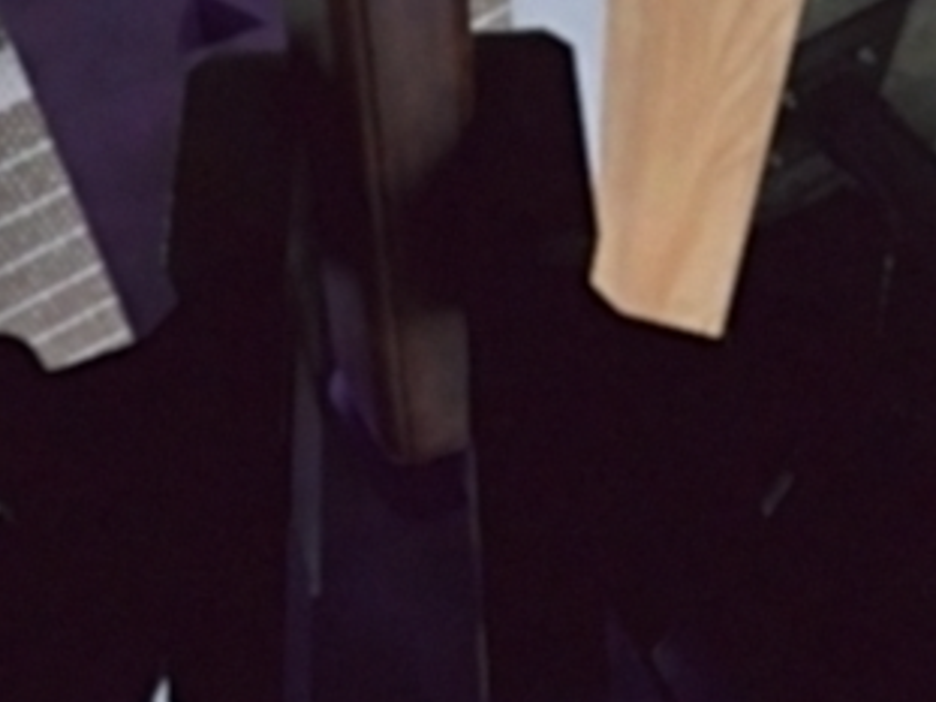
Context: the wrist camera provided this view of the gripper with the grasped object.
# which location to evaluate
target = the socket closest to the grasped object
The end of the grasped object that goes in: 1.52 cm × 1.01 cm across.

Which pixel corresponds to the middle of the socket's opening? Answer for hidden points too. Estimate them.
[425, 419]
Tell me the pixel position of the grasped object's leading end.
[408, 410]
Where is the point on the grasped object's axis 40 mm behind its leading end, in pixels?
[379, 68]
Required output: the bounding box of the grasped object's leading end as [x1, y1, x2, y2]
[349, 352, 470, 473]
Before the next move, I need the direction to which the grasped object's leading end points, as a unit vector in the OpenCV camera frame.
[0.07, 0.61, 0.79]
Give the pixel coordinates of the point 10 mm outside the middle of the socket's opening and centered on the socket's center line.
[424, 368]
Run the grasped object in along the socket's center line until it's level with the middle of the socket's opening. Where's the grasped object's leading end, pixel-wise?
[409, 422]
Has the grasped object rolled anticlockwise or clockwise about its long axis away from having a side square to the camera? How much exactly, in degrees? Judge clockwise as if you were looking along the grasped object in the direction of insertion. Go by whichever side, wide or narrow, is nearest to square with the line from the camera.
anticlockwise, 21°
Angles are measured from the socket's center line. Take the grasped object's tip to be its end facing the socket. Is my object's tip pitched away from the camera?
No.
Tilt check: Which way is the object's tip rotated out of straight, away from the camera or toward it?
The tip is rotated 8° toward the camera.
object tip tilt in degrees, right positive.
2
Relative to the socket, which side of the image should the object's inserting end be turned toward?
Left
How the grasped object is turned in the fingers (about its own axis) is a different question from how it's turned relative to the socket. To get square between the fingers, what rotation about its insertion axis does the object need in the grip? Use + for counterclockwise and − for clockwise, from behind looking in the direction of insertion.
-24°
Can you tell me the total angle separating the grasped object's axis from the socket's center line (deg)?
9°
